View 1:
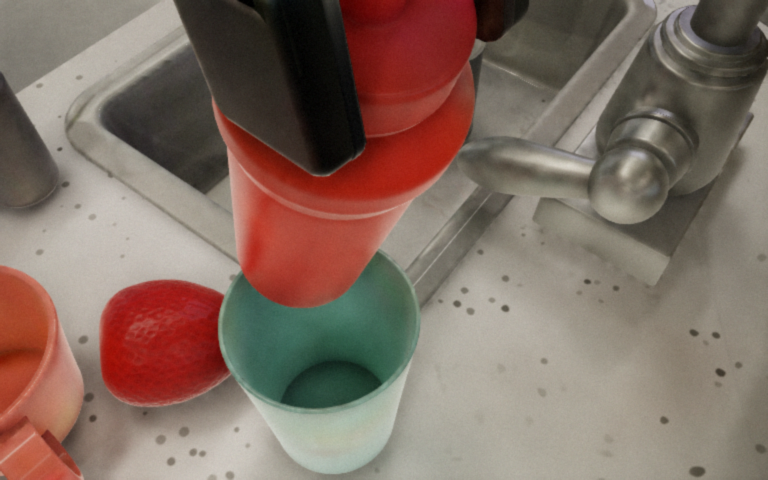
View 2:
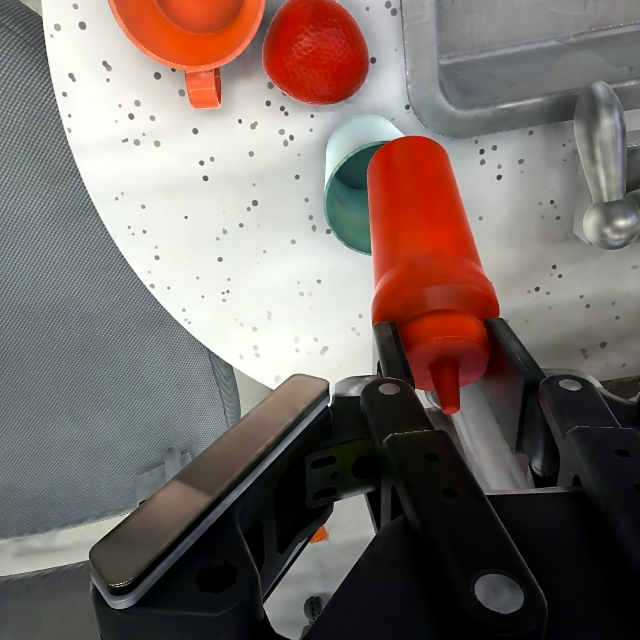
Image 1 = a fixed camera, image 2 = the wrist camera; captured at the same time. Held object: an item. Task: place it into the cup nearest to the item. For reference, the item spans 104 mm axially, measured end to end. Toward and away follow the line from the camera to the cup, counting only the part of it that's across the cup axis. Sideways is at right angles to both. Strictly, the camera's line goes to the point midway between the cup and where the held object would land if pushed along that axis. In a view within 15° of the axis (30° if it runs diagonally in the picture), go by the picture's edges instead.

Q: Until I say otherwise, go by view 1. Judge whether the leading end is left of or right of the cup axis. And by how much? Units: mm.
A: left, 1.8 mm
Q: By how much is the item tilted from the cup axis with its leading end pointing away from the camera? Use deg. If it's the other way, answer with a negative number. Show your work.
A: Leading end at [301, 247]
50 mm back along its center line: [326, 154]
If it were straight, that would be at [274, 92]
The difference has a component of 57.5 px closer to the camera
At about 3.99 px/mm, that's 57.5 / 3.99 = 14.4 mm
Its tail end leans asin(14.4 / 50) = 17° that way, so its leading end points farther from the camera
Final answer: 17
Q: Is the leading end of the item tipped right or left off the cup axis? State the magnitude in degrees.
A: left, 8 deg
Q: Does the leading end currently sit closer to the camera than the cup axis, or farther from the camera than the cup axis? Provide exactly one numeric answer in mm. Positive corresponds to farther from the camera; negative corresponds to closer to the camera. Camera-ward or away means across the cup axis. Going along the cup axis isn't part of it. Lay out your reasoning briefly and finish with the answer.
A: View 1: leading end at [301, 247], cup at [319, 315]
View 2: leading end at [407, 169], cup at [383, 202]
Let g be the gap along the axis, d the offset away from view 1's camera, and s the offset to the right in view 1
s ≈ -1.8 mm
In view 1 it looks 17.0 mm out along the axis: 0.48 g + 0.88 d + 0.01 s = 17.0
In view 2 it looks -7.6 mm out along the axis: 0.38 g - 0.51 d + 0.77 s = -7.6
Solving: g = 5.5 mm, d = 16.3 mm
Final answer: 16.3
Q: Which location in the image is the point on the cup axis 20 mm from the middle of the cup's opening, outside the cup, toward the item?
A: [312, 270]
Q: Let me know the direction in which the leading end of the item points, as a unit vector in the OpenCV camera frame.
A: [-0.21, 0.34, 0.92]
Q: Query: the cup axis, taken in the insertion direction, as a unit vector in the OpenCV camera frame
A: [-0.01, 0.58, 0.82]
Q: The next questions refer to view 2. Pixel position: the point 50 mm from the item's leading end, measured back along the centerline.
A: [424, 264]
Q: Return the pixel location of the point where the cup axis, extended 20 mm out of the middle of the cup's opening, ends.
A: [391, 221]
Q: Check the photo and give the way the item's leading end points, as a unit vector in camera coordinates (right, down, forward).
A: [-0.01, -0.77, 0.63]
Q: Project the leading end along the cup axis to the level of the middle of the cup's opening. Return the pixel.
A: [405, 165]
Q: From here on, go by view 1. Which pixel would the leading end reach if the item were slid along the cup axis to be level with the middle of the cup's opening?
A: [303, 260]
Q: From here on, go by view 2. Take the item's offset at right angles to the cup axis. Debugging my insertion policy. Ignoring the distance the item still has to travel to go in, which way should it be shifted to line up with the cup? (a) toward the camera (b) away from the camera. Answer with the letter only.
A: b
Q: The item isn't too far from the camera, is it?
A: No, it isn't.
